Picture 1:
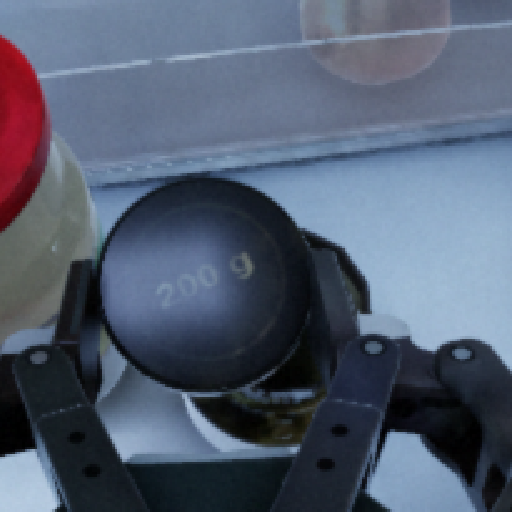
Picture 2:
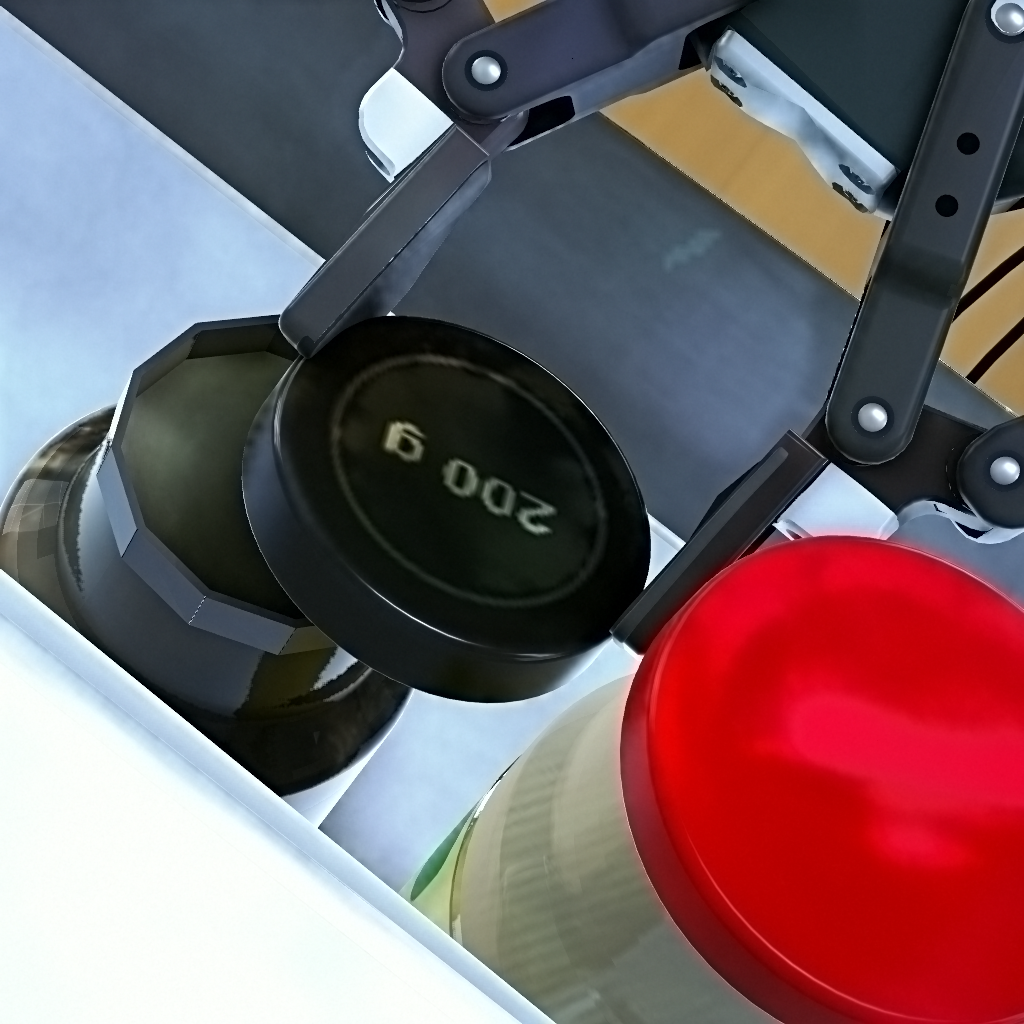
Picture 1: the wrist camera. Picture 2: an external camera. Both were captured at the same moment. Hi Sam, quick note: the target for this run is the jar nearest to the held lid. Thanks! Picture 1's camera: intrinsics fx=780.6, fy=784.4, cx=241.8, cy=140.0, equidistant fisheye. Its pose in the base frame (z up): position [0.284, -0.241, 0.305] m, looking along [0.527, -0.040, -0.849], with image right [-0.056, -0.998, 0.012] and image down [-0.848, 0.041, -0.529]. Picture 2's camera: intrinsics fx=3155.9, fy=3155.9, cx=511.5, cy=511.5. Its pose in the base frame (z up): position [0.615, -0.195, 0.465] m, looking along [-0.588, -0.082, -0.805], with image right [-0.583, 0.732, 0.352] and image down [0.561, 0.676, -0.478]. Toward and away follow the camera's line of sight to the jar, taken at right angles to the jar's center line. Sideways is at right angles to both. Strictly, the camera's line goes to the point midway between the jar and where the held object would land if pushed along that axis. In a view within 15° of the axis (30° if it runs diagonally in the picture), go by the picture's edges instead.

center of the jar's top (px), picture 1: [284, 306]
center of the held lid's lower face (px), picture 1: [206, 289]
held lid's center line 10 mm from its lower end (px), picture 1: [204, 282]
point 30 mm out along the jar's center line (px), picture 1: [292, 267]
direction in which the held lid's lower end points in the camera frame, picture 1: [-0.02, 0.37, 0.93]
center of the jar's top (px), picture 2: [288, 467]
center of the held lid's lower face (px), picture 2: [433, 526]
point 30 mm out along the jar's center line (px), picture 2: [352, 360]
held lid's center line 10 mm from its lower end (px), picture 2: [464, 486]
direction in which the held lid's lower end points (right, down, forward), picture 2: [-0.45, 0.56, 0.69]
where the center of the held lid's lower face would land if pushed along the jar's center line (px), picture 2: [398, 576]
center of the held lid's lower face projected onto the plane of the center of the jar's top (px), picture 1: [207, 307]
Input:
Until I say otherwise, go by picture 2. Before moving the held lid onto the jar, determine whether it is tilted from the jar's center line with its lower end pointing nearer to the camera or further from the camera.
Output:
nearer
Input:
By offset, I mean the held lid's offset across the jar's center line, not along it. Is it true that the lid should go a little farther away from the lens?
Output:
Yes
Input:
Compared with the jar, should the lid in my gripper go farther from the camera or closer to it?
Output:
It should go farther from the camera.
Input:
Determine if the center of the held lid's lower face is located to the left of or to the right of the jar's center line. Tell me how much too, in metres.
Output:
0.0220 m right
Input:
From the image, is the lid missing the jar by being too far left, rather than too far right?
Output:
No
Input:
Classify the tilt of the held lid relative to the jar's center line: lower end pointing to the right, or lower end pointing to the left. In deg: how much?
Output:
2 deg left
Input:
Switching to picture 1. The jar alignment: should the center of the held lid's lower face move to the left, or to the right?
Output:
right
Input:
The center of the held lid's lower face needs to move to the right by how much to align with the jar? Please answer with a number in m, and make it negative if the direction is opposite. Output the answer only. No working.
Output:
0.0226
